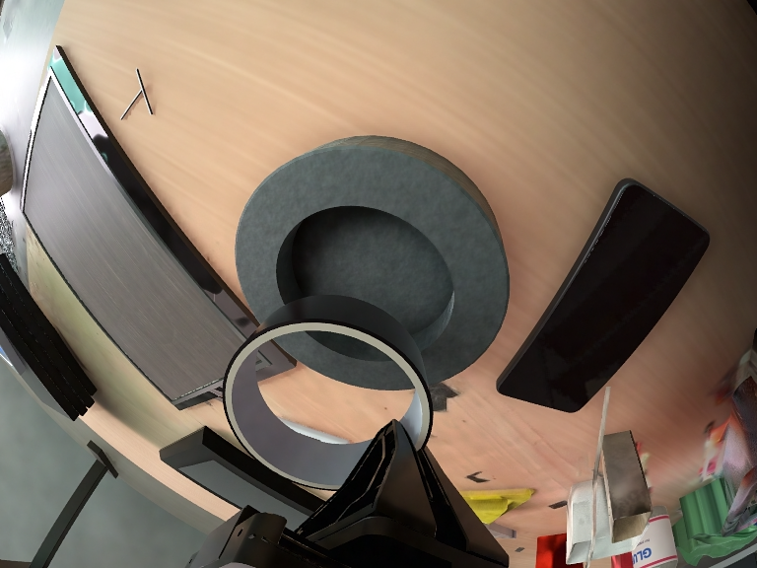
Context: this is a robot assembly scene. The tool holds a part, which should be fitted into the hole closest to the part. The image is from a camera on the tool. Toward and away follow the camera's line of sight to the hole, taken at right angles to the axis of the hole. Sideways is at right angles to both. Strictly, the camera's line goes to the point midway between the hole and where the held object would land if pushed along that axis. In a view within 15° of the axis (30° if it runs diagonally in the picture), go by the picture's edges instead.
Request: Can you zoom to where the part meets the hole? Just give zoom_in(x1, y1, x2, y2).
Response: zoom_in(160, 120, 560, 520)
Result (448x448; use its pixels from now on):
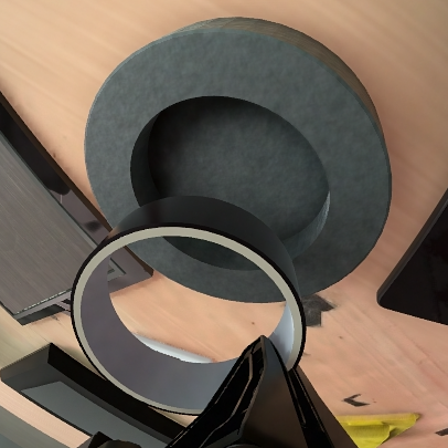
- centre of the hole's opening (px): (224, 195)
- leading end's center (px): (194, 293)
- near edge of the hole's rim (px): (262, 106)
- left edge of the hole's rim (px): (131, 153)
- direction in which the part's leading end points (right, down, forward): [0.02, -0.24, 0.97]
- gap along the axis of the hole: 27.2 mm
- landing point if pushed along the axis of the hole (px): (212, 250)
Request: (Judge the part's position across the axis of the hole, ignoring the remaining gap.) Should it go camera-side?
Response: Yes.
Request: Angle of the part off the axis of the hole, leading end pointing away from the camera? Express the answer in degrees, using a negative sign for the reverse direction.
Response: 22
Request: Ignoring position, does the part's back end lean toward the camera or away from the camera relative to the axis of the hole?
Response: toward
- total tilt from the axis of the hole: 22 deg
